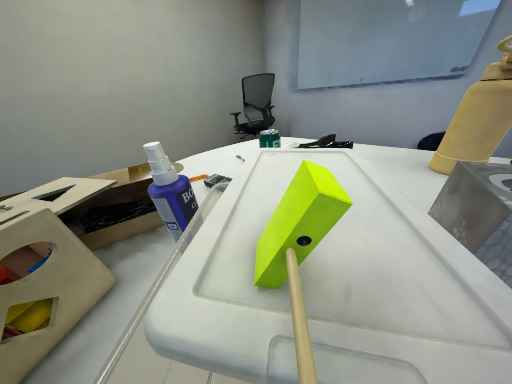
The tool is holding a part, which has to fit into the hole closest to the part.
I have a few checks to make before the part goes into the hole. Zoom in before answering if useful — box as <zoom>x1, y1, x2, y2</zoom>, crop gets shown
<zoom>250, 200, 350, 300</zoom>
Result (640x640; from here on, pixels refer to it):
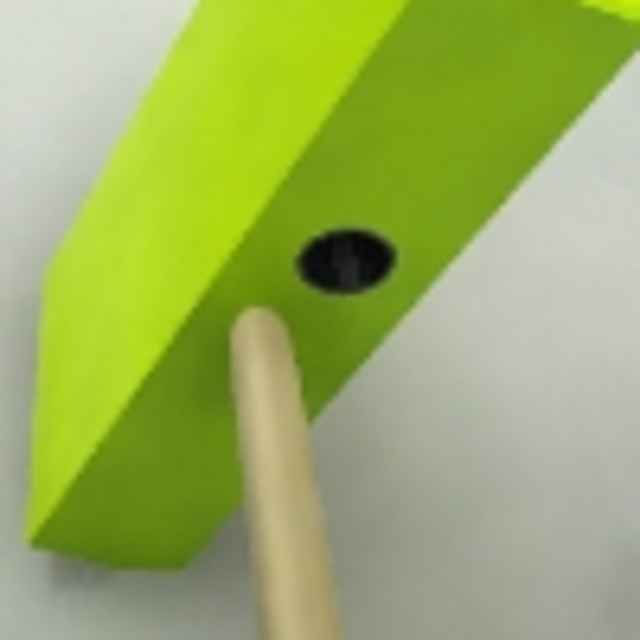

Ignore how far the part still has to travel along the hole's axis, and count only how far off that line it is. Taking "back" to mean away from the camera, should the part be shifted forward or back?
forward

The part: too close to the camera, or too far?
Too far

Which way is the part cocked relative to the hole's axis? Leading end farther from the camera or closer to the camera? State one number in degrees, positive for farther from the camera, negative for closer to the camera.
3

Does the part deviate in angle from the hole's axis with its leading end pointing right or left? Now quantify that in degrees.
0°

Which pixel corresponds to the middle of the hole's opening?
(346, 262)

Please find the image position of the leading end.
(257, 321)

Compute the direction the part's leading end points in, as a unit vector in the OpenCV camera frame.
[0.07, -0.50, 0.86]

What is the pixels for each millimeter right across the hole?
14.1

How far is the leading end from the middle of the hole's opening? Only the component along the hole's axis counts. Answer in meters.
0.0015 m

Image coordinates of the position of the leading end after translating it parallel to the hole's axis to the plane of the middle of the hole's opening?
(255, 305)
